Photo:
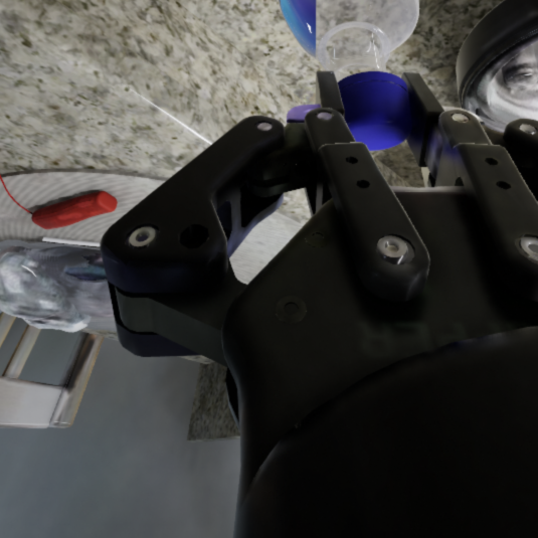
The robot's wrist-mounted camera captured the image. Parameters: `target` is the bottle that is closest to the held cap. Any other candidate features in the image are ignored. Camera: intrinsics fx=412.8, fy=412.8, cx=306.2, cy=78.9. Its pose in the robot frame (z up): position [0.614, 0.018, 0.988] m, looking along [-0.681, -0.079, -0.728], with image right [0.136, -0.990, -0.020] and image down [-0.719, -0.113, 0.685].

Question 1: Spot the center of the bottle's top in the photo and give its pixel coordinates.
(357, 84)

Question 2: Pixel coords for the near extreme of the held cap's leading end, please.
(366, 71)

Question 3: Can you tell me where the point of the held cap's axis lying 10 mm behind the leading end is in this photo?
(371, 114)

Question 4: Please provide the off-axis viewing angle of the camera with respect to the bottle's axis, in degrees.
44.3

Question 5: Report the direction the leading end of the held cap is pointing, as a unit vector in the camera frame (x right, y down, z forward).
[0.00, -0.84, 0.55]

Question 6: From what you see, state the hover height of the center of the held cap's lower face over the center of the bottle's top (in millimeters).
5

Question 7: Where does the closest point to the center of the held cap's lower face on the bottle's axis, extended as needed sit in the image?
(357, 92)

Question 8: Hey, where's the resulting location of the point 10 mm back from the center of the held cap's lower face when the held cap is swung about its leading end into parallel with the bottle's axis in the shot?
(371, 110)

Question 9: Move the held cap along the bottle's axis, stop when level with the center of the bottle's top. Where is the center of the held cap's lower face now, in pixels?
(367, 83)

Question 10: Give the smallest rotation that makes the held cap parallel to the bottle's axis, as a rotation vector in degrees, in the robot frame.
[-3, 13, 0]

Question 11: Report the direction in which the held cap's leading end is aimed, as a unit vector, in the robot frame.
[0.23, 0.05, -0.97]

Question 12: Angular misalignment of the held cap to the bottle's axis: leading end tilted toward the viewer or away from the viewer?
Toward

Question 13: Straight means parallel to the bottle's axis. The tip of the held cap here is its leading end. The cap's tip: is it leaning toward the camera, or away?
toward
